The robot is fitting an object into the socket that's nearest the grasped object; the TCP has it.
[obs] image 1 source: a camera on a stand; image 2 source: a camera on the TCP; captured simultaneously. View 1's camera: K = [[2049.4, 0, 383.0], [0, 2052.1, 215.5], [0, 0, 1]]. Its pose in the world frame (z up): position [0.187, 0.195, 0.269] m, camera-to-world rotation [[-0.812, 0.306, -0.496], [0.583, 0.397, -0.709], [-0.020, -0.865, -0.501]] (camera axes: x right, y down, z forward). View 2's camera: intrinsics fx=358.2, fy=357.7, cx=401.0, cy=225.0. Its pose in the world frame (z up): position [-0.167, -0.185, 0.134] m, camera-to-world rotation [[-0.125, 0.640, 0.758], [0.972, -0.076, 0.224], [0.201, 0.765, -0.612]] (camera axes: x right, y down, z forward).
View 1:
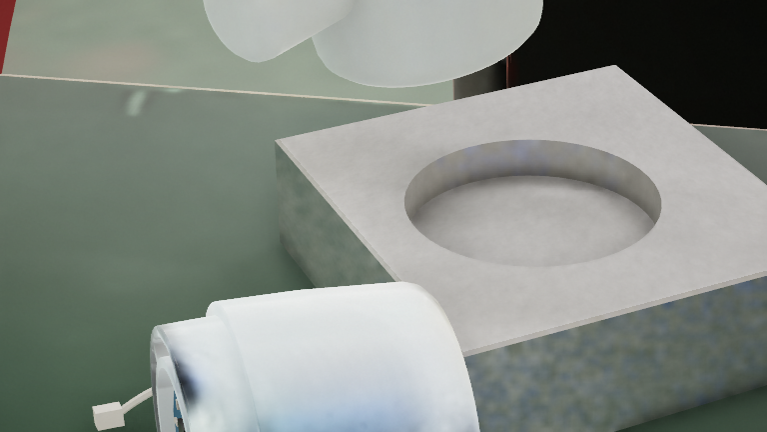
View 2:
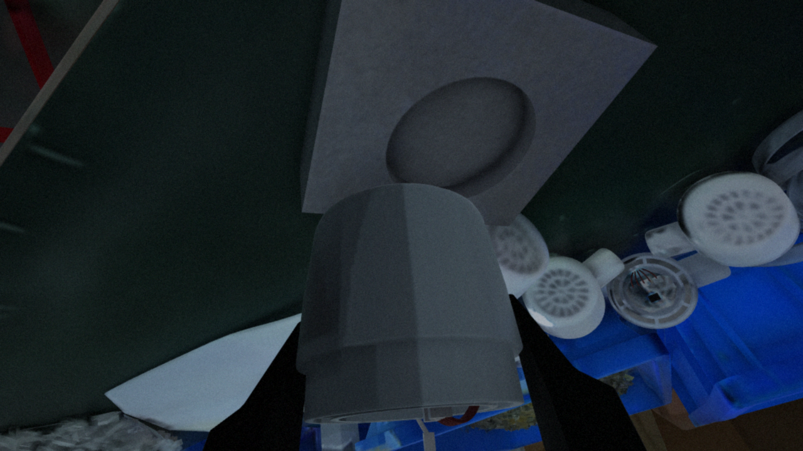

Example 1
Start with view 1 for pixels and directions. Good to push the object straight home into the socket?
Not yet. Swing the object's rear end 11° right, pivoting on its leading end. Move the object 24 mm right and 20 mm towards the camera. Then slide it straight in.

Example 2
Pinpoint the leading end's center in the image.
(432, 39)

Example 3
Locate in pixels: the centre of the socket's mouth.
(532, 199)

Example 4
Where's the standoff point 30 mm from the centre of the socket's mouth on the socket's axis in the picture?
(534, 85)

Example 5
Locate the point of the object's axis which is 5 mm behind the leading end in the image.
(428, 20)

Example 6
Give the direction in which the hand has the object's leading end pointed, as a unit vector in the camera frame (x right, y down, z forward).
[0.20, 0.85, 0.49]

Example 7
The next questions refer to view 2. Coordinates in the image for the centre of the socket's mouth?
(461, 149)

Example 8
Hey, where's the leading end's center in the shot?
(399, 227)

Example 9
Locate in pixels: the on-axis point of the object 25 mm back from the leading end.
(405, 299)

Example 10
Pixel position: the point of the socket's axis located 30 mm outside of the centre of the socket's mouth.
(487, 205)

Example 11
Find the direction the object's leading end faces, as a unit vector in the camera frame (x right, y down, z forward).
[-0.07, -0.85, 0.51]

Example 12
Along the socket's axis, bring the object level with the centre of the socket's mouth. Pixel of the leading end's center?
(383, 164)

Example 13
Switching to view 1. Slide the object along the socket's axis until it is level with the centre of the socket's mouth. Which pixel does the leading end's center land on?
(433, 157)

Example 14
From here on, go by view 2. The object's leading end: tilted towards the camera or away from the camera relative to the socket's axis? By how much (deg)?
5° towards

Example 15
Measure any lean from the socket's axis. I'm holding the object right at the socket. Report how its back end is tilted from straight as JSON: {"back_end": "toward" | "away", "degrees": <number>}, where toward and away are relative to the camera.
{"back_end": "away", "degrees": 5}
